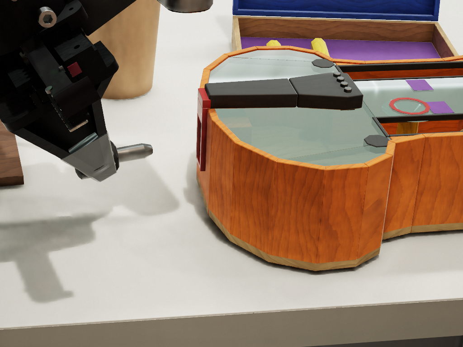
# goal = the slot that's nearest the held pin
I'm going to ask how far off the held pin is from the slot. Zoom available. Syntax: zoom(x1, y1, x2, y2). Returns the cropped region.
zoom(80, 80, 220, 220)
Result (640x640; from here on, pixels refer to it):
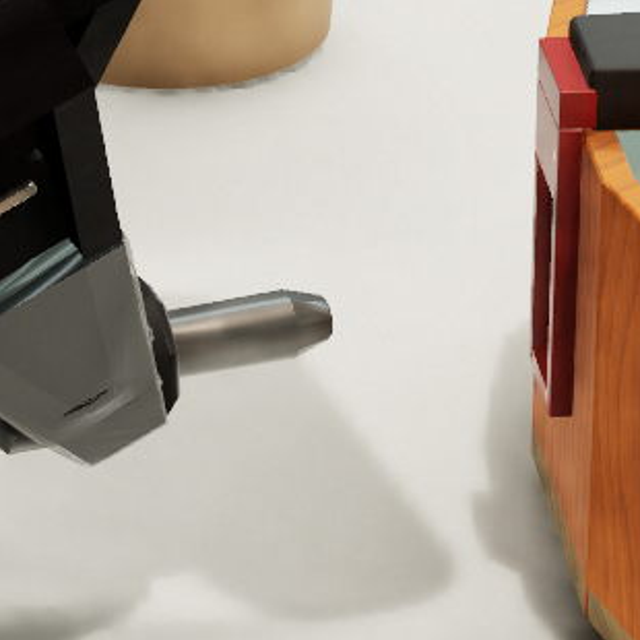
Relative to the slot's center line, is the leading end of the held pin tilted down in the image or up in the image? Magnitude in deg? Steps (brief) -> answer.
Leading end at [326, 316]
20 mm back along its center line: [169, 346]
If it were straight, that would be at [162, 326]
The difference has a component of 20.4 px down in the image
At about 8.31 px/mm, that's 20.4 / 8.31 = 2.5 mm
Its back end leans asin(2.5 / 20) = 7° that way, so its leading end points up in the image
Answer: Up, 7°
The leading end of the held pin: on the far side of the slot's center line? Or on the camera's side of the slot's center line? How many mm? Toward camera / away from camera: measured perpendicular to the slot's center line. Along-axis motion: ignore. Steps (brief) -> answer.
Leading end at [326, 316], slot at [542, 272]
Gap along the axis ≈ 25.7 mm
Pushed straight in, it lands at [535, 305]
Its miss has a component of 9.1 px away from the camera
Scale that way ≈ 1.31 px/mm
Offset = 9.1 / 1.31 = 6.9 mm
Answer: Far side, 6.9 mm
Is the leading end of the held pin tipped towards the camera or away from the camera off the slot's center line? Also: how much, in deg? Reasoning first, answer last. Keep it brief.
If it were straight, the held pin would be seen about 84° from end-on
It's seen about 74° from end-on
Its back end leans 84 - 74 = 10° towards the camera, so its leading end points away from the camera
Answer: Away, 10°
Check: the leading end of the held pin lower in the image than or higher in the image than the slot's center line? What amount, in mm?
Lower, 3.9 mm
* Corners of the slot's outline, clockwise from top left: [538, 163], [552, 200], [547, 381], [533, 342]
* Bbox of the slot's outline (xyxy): [533, 163, 552, 381]
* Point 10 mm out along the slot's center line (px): [461, 277]
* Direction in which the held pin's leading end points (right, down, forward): [0.92, -0.19, 0.35]
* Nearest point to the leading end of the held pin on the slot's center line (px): [331, 284]
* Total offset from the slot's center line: 7.9 mm
